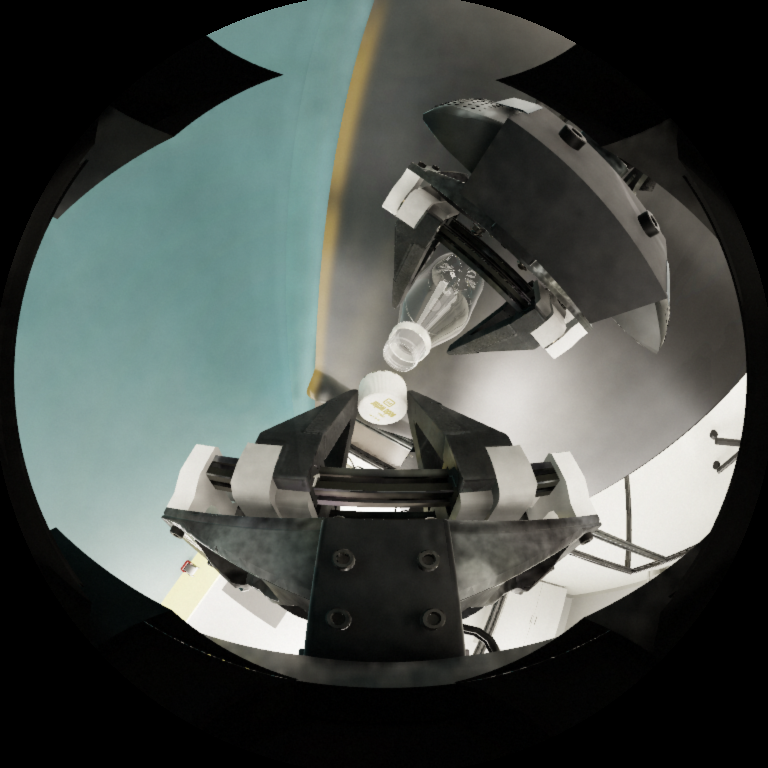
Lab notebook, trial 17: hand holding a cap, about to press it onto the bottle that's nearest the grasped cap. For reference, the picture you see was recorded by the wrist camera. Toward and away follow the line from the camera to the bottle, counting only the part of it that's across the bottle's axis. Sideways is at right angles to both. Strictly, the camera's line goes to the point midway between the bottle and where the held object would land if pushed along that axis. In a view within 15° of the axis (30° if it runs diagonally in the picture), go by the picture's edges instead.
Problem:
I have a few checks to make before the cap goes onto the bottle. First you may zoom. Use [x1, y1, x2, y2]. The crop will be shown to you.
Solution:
[330, 300, 450, 420]
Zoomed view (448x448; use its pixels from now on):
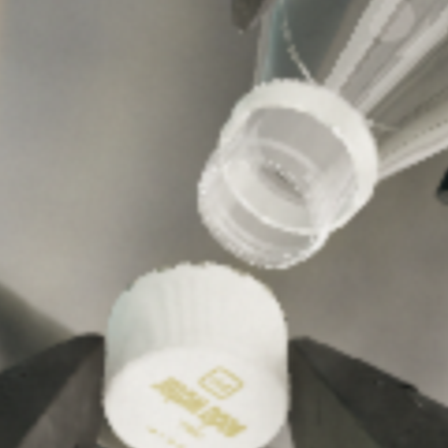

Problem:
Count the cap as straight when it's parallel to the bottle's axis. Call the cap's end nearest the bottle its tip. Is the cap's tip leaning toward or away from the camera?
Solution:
It's leaning away from the camera.

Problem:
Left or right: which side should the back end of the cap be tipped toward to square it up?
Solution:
Left

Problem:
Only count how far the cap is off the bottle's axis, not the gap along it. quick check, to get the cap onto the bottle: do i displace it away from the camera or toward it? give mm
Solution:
toward the camera, 7.1 mm

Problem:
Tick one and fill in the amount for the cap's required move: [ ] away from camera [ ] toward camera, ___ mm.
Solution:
Toward camera, 7.1 mm

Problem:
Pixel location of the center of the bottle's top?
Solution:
[256, 214]

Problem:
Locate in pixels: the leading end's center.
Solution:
[196, 330]

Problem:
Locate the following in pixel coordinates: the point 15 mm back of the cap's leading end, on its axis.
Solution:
[196, 395]

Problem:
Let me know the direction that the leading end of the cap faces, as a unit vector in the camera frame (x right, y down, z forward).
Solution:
[0.00, -0.68, 0.73]

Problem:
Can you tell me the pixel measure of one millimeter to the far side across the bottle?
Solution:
4.0

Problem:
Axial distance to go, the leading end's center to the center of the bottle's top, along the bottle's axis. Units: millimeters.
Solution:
24.8 mm

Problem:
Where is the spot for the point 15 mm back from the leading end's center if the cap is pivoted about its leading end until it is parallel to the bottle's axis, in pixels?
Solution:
[155, 388]

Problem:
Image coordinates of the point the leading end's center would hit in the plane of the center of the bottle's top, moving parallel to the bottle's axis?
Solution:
[255, 247]
